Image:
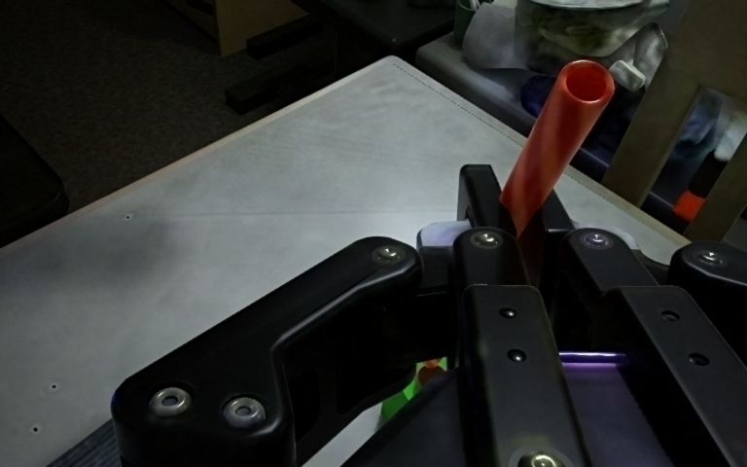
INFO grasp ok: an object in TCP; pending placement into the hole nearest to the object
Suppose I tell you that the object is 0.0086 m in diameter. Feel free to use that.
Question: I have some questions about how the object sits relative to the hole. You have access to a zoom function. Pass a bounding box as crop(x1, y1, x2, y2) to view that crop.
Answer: crop(380, 310, 480, 410)
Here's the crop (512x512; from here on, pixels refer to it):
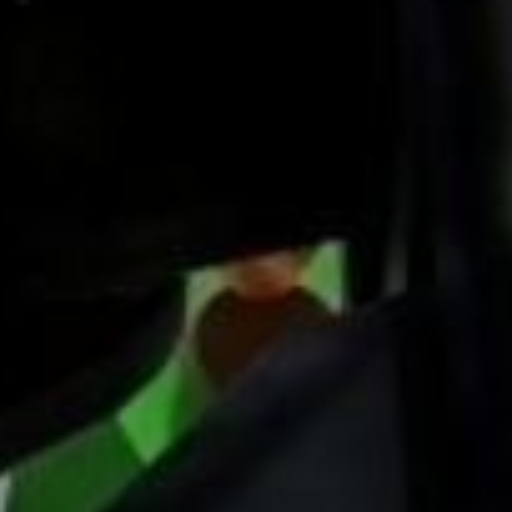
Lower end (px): (259, 250)
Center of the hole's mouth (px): (271, 344)
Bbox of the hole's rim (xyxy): [194, 277, 347, 413]
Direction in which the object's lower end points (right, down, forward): [-0.03, 0.35, 0.94]
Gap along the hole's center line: 6.2 mm
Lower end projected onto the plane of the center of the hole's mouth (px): (250, 288)
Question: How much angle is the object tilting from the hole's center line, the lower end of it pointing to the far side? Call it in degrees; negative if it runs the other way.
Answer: 22
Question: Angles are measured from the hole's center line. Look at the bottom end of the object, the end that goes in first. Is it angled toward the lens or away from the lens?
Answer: away
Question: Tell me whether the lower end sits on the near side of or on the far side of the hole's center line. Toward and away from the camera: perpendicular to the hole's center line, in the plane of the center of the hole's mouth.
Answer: Far side
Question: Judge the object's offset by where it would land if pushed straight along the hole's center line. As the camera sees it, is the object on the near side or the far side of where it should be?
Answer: the far side
